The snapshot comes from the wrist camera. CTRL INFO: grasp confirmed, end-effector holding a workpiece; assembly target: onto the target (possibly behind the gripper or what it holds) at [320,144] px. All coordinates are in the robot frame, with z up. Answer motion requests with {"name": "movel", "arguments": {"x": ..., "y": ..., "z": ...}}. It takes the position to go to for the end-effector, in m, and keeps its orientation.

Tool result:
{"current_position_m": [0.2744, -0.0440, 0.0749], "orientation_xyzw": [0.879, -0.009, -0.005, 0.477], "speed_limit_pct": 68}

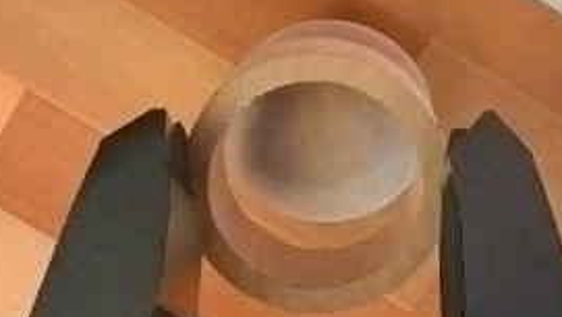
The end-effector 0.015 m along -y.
{"name": "movel", "arguments": {"x": 0.2744, "y": -0.0590, "z": 0.0749}}
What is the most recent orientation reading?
[0.879, -0.009, -0.005, 0.477]
